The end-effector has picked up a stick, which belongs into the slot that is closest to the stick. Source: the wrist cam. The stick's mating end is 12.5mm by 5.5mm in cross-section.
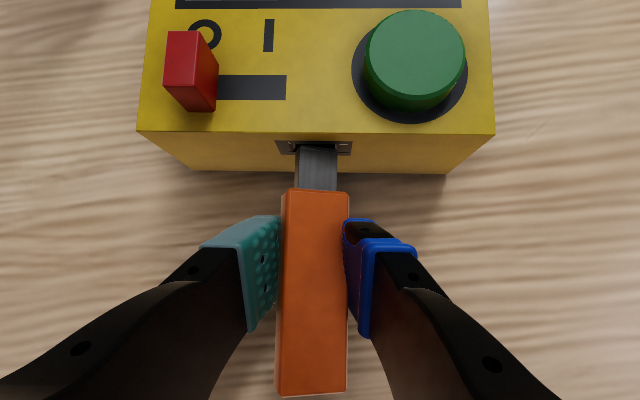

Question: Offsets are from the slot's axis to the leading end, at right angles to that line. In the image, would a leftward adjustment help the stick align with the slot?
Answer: Yes

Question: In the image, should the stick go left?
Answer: Yes

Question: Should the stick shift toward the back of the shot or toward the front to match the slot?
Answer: Toward the back
